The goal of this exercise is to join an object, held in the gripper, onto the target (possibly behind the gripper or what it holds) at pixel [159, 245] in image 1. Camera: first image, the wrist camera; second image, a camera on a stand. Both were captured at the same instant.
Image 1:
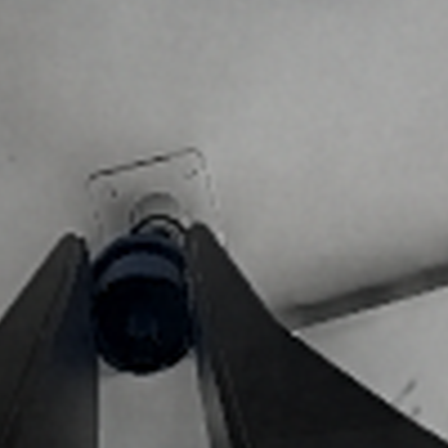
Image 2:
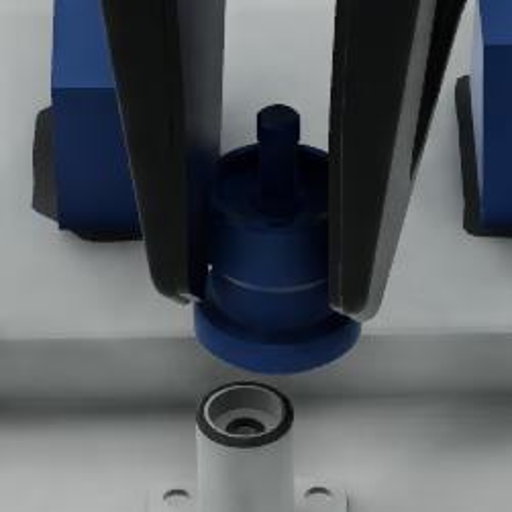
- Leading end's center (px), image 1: (142, 283)
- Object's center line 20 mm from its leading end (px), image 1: (142, 342)
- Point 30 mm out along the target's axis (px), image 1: (161, 312)
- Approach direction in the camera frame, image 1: [-0.03, -0.03, 1.00]
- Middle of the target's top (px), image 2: (244, 410)
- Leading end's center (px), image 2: (277, 327)
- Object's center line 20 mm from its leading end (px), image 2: (277, 134)
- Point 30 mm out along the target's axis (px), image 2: (237, 135)
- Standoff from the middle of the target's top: 7 mm
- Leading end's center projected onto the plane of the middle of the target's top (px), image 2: (279, 389)
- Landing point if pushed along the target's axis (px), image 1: (143, 269)
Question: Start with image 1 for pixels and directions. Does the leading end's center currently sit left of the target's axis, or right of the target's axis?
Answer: Left
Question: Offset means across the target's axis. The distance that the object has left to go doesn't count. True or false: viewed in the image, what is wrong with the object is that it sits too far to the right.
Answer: False
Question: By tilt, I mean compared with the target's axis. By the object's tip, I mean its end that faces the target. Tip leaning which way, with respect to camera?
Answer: Toward the camera.
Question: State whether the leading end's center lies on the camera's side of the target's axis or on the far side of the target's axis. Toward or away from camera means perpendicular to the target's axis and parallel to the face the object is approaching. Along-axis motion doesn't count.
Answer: Far side
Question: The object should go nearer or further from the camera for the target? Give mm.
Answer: Nearer, 3 mm.
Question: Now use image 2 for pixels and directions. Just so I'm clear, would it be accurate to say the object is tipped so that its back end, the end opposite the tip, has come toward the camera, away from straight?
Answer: No
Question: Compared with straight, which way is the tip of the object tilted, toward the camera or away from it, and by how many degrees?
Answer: Toward the camera, 3°
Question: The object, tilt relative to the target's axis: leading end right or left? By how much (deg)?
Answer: Left, 1°
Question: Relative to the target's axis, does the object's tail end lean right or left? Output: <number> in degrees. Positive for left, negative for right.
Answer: -1
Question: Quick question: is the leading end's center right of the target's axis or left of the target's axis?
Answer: Right
